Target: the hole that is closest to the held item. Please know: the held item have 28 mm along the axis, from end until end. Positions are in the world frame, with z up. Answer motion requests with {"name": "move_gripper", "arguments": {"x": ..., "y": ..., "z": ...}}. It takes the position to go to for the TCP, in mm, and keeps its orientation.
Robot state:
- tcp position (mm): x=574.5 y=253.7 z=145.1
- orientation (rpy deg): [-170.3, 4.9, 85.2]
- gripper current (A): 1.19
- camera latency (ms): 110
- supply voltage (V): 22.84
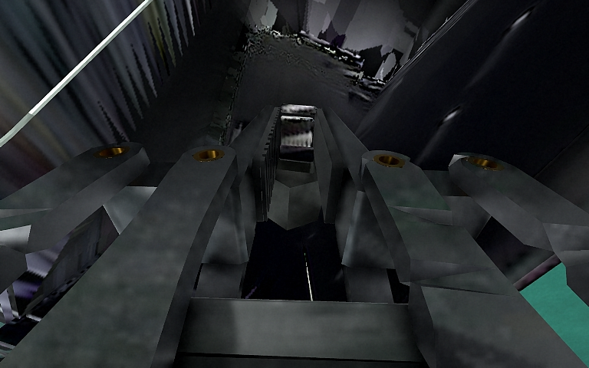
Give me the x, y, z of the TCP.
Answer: x=574.5 y=253.7 z=145.1

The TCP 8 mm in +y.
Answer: {"name": "move_gripper", "arguments": {"x": 574.5, "y": 261.7, "z": 145.1}}
